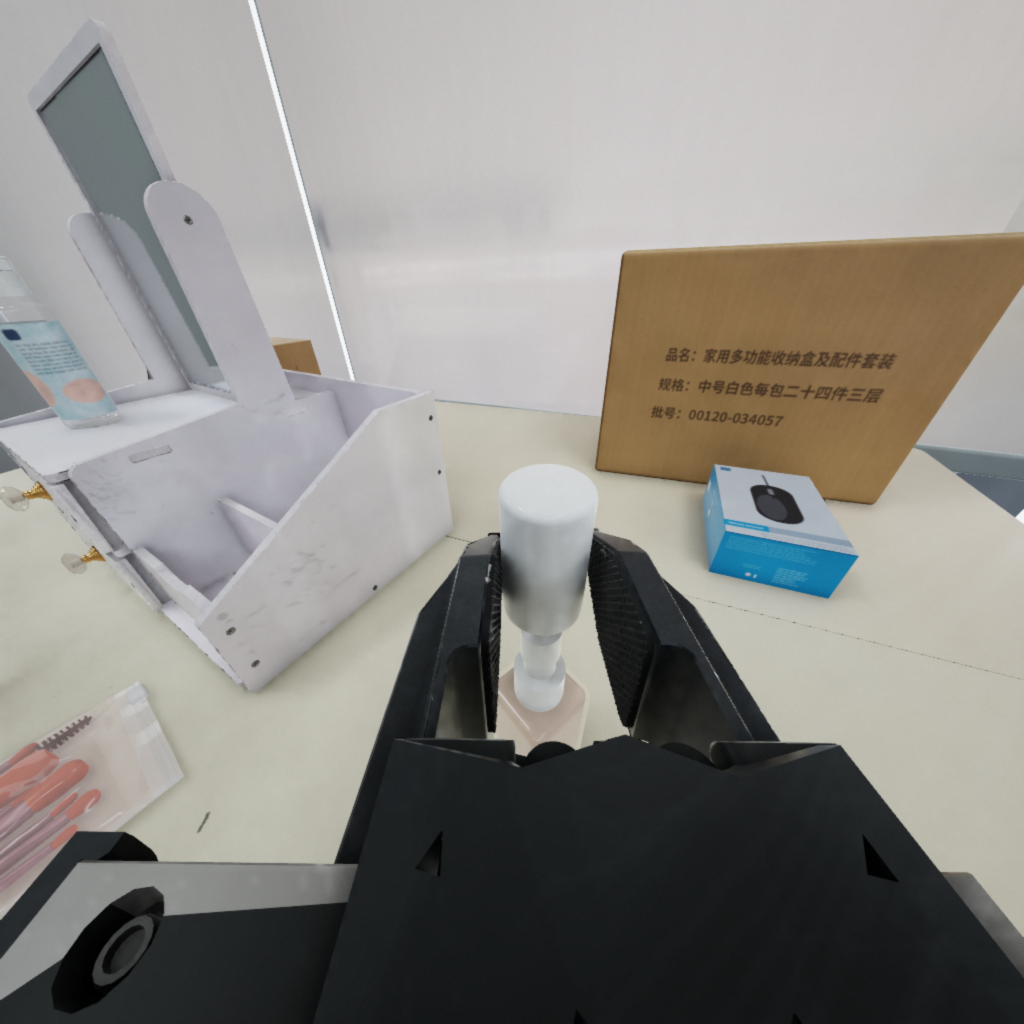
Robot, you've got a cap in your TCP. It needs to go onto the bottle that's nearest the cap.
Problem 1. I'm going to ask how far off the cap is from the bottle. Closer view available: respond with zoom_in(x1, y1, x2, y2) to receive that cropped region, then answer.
zoom_in(400, 440, 670, 710)
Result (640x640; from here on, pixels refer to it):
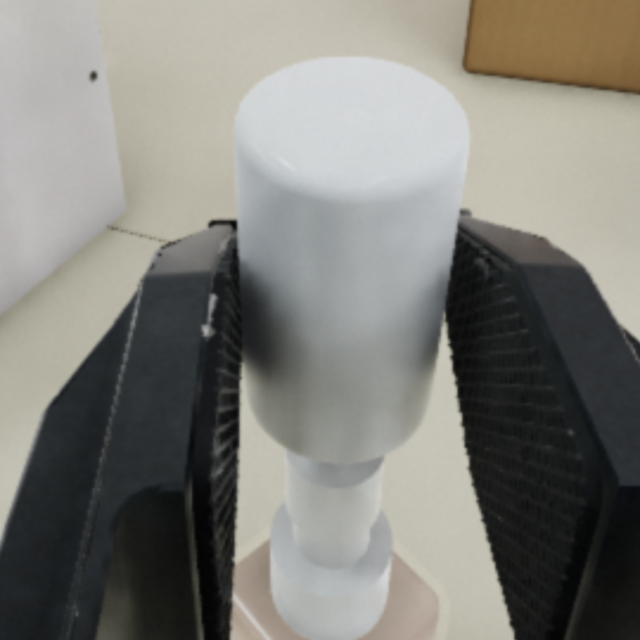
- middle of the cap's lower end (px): [336, 381]
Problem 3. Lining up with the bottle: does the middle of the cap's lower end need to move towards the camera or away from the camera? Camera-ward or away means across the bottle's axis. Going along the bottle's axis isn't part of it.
away
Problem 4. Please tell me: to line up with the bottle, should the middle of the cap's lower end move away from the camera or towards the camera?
away
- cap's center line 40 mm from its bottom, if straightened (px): [347, 113]
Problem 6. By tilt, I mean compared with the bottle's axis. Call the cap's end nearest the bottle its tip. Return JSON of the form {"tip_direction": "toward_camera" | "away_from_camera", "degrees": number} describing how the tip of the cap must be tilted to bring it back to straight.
{"tip_direction": "toward_camera", "degrees": 4}
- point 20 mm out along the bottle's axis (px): [339, 341]
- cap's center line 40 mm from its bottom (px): [350, 130]
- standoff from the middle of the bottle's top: 15.8 mm
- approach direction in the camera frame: [0.02, 0.83, 0.56]
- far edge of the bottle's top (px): [336, 400]
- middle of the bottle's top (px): [335, 440]
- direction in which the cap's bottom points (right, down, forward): [0.02, 0.78, 0.62]
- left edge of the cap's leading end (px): [244, 375]
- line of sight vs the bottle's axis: 38°
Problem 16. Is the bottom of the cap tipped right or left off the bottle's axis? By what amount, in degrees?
0°
